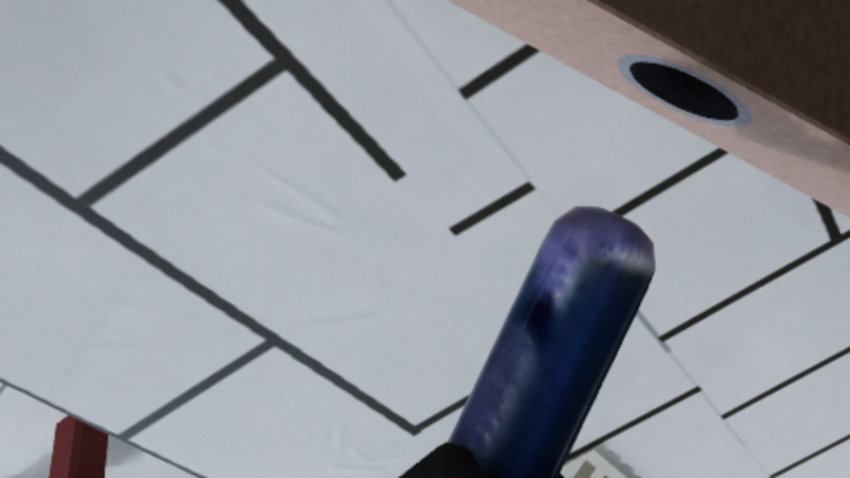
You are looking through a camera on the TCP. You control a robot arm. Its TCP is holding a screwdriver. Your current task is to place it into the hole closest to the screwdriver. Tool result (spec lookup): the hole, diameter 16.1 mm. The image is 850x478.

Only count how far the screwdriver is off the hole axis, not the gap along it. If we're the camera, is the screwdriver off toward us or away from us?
toward us

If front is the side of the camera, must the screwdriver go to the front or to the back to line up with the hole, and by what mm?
To the back, 6 mm.

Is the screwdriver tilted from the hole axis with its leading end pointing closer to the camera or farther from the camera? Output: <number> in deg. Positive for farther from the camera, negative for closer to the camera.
-4

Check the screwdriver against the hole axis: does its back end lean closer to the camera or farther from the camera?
farther
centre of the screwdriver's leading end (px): (618, 216)
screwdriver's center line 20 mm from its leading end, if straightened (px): (548, 358)
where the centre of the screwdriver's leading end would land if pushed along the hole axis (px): (685, 78)
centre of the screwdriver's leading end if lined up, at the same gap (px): (619, 223)
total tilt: 4°
